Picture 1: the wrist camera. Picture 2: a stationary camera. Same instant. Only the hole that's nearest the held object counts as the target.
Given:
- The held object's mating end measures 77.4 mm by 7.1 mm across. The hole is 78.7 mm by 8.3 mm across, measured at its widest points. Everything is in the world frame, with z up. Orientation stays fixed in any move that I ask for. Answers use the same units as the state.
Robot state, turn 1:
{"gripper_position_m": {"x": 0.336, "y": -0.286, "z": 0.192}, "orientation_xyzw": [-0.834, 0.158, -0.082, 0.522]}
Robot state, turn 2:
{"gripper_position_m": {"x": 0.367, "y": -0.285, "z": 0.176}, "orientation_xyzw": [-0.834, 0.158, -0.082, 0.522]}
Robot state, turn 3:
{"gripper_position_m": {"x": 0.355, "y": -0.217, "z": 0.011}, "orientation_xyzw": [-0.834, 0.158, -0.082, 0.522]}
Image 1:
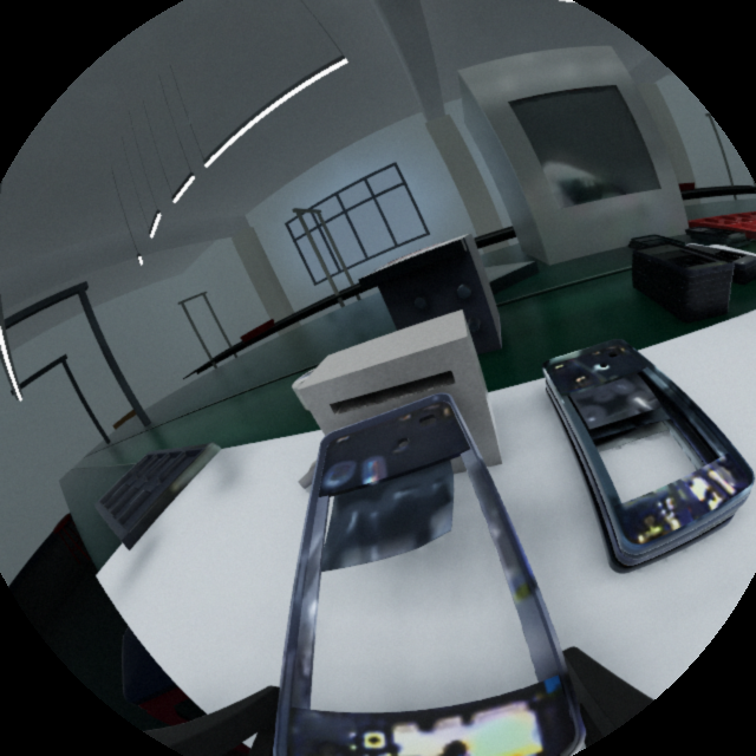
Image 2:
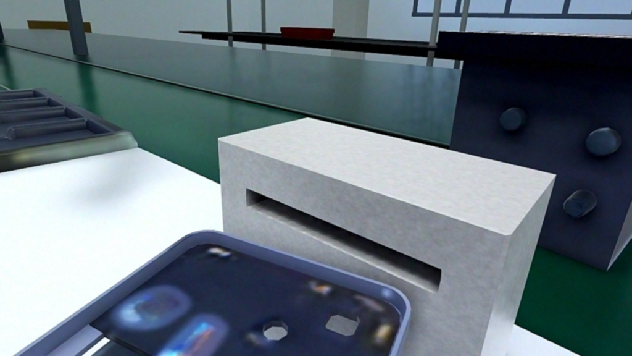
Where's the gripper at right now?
{"x": 0.355, "y": -0.217, "z": 0.011}
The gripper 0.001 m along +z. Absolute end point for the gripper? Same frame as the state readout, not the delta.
{"x": 0.355, "y": -0.217, "z": 0.012}
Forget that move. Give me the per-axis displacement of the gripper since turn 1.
{"x": 0.019, "y": 0.069, "z": -0.181}
